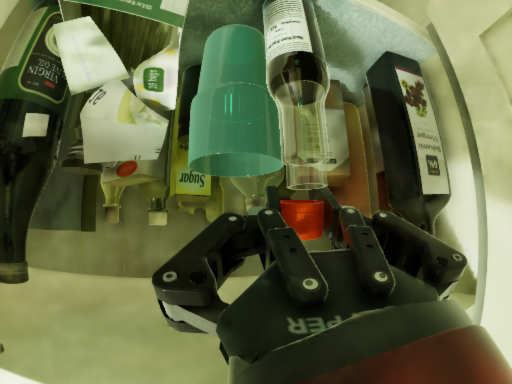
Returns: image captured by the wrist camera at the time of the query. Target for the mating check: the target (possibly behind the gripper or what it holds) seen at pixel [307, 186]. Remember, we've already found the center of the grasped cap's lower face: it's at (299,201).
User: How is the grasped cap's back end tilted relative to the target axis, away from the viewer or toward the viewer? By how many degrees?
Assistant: Away, 10°
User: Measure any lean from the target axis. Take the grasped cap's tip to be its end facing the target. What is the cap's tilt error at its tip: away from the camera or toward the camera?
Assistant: The tip is off by 10° toward the camera.
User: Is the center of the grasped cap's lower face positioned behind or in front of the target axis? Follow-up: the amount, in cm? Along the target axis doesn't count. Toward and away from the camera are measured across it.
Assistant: Can't tell exactly from this view: somewhere between 0.3 cm behind and 2.0 cm behind. I'd look again from closer, or from another side.
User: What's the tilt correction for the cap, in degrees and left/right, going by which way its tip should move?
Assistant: 3° left
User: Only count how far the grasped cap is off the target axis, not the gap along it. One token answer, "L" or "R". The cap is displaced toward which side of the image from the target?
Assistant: L
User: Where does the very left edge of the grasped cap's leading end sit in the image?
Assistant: (275,201)
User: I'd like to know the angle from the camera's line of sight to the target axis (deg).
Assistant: 81°
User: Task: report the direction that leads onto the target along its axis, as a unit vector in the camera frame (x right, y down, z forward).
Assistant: [-0.02, -0.99, 0.14]
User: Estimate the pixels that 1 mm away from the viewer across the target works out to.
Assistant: 0.2
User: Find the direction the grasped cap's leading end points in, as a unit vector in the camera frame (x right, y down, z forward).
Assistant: [0.00, -1.00, -0.04]
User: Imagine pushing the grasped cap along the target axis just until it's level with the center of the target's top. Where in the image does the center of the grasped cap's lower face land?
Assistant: (299,188)
